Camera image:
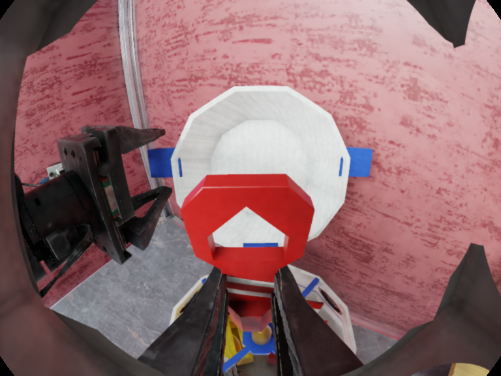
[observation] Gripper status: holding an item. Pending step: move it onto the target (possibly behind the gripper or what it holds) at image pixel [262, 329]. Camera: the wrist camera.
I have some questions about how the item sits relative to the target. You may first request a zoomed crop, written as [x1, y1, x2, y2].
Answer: [210, 276, 310, 376]
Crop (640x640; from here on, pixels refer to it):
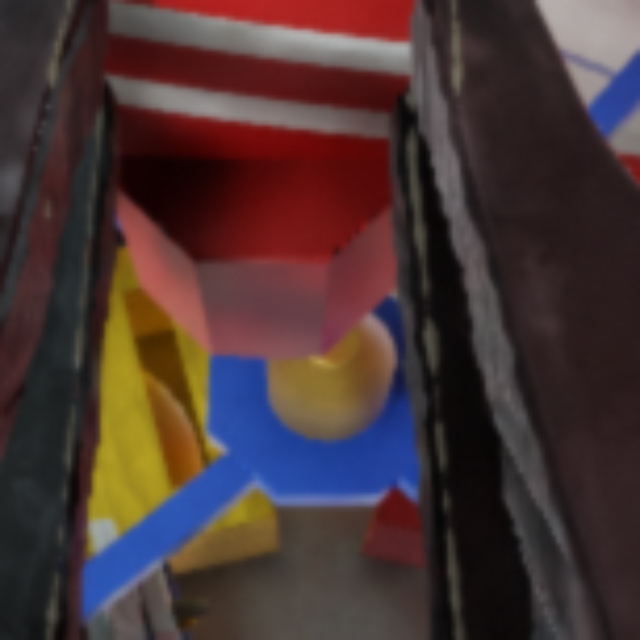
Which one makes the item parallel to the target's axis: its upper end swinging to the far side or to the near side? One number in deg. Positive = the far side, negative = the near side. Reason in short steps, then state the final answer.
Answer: If it were straight, the item would be seen about 20° from end-on
It's seen about 20° from end-on
Its upper end leans 20 - 20 = 0°
=> 0
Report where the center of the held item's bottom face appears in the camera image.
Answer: (268, 244)
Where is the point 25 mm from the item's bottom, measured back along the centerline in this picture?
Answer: (264, 153)
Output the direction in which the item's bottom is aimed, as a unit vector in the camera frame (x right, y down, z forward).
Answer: [0.02, 0.81, 0.58]
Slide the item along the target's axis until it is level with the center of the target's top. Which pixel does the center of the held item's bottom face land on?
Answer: (272, 333)
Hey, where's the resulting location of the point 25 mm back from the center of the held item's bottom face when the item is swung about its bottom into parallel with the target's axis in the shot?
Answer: (264, 152)
